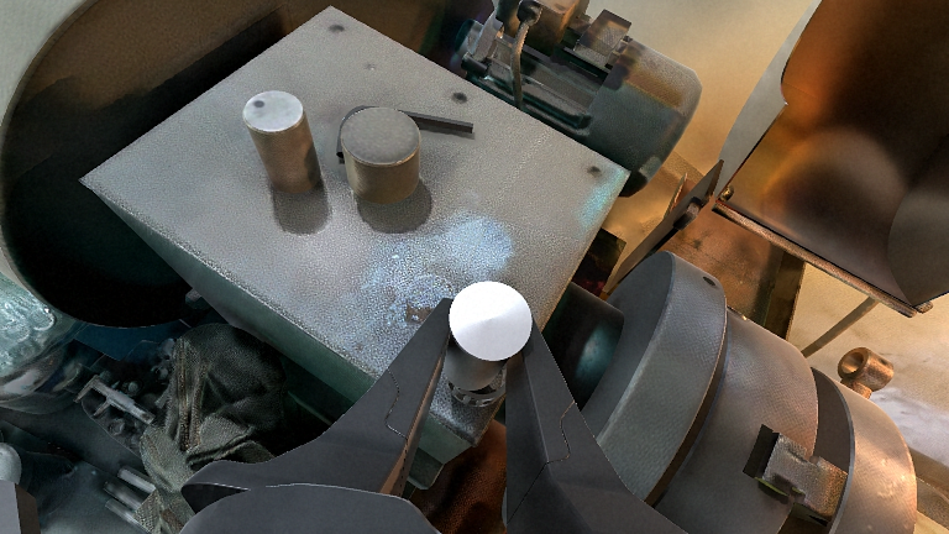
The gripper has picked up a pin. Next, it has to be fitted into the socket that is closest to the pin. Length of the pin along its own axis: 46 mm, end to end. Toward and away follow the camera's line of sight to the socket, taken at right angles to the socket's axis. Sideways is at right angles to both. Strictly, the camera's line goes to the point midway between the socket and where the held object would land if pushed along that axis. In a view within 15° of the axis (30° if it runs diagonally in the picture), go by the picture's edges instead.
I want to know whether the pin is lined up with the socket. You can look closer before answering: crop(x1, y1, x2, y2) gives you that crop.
crop(400, 280, 560, 440)
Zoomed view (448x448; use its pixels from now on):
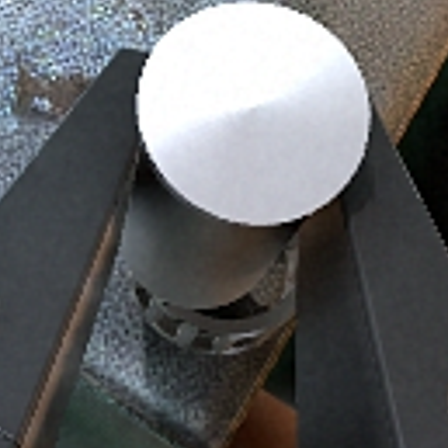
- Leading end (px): [197, 229]
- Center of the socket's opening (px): [228, 239]
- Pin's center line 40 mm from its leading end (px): [245, 126]
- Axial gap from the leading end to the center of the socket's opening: 6.4 mm
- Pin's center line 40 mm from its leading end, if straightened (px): [252, 121]
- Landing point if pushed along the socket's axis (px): [190, 241]
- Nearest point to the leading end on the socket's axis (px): [236, 227]

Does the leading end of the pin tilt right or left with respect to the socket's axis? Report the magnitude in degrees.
Right, 1°

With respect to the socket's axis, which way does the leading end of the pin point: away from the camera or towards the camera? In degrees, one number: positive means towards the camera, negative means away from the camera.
-1

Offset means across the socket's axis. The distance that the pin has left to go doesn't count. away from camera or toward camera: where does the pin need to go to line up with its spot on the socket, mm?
away from camera, 2.8 mm
